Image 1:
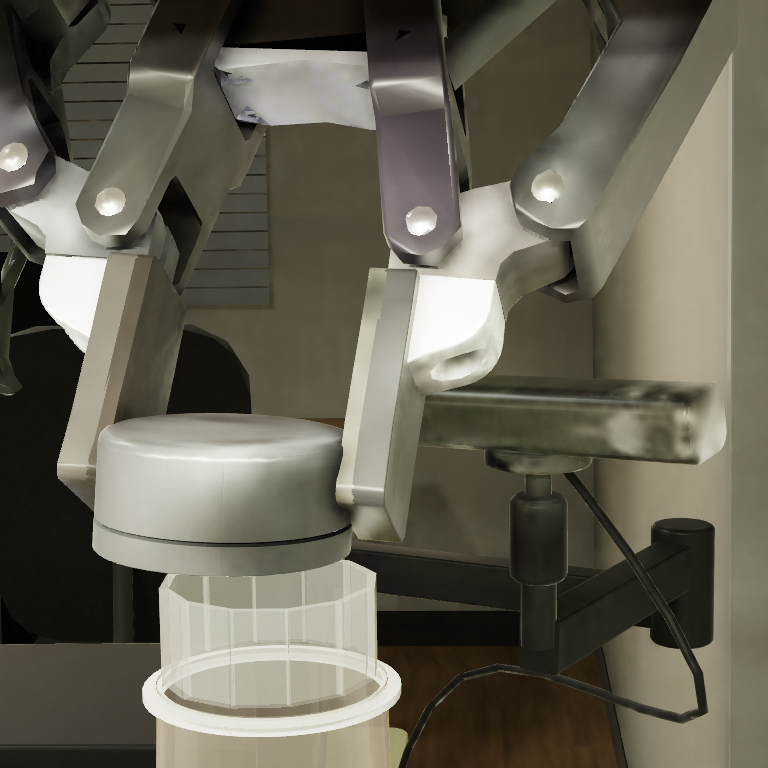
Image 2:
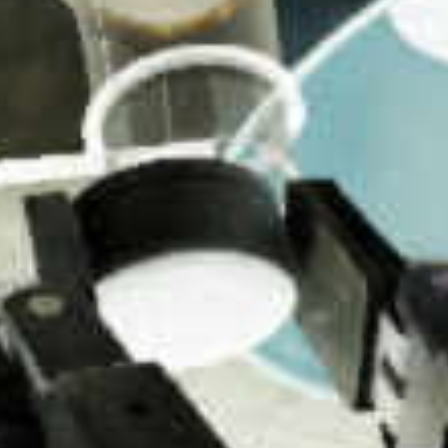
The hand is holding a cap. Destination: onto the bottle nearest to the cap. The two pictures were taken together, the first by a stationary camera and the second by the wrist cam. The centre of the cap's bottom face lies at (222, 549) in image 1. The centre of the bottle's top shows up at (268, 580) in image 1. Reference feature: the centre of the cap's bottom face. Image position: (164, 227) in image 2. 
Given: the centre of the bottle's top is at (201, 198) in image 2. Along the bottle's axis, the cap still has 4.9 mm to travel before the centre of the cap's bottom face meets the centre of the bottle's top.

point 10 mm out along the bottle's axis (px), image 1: (267, 515)
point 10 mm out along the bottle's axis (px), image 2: (208, 245)
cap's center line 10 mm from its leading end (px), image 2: (174, 275)
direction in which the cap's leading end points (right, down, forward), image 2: [-0.05, -0.79, 0.61]
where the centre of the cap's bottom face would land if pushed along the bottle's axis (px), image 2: (162, 204)
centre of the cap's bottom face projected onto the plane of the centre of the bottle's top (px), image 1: (223, 581)

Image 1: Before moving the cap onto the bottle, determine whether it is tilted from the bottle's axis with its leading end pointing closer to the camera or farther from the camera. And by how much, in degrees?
1° closer

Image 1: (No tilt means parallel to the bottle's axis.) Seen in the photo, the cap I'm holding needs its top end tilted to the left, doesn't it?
Yes

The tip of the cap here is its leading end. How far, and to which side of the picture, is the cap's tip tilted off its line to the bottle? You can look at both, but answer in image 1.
4° to the left

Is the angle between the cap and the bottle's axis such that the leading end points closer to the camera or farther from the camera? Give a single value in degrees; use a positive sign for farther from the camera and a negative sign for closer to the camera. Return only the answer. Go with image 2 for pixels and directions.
1
